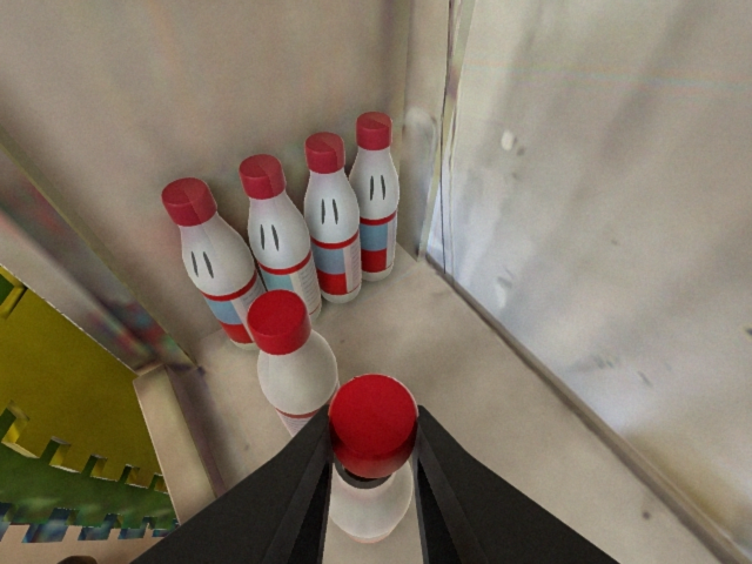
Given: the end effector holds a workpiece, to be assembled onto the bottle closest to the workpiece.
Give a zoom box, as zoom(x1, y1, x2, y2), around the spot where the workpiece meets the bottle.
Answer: zoom(300, 370, 470, 540)
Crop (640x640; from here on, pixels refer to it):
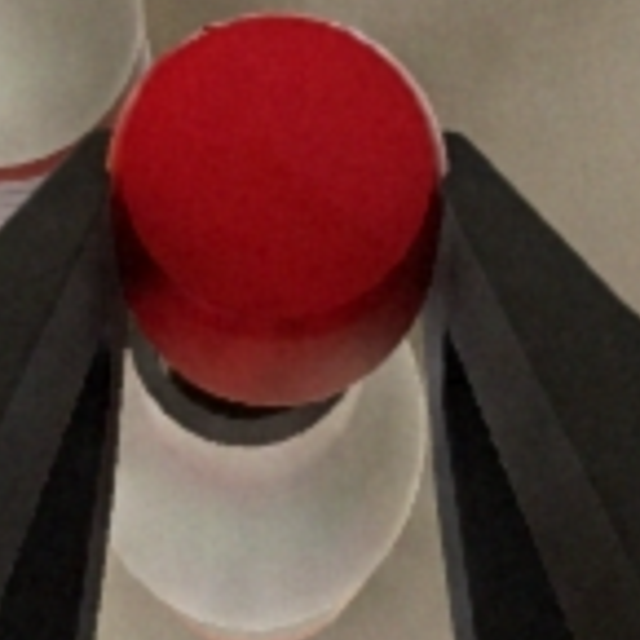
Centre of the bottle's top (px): (248, 307)
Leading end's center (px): (276, 233)
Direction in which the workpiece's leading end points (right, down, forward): [-0.01, 0.69, 0.73]
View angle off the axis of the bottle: 12°
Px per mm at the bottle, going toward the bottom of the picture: 12.5
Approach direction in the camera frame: [-0.01, 0.61, 0.80]
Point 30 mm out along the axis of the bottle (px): (243, 205)
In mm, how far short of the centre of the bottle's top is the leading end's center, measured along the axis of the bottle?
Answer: Hard to tell when looking along the axis: probably 9 to 23 mm. A look from the side would help.
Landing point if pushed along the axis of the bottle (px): (275, 277)
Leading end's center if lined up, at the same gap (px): (246, 265)
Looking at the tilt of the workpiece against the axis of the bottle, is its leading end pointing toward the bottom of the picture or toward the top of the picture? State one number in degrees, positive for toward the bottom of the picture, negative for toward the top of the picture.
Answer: 6
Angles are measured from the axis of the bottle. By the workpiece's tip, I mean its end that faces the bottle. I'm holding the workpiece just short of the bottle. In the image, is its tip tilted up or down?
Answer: Down
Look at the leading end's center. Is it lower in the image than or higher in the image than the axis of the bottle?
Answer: Higher
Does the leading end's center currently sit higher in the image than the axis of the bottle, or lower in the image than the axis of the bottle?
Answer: Higher
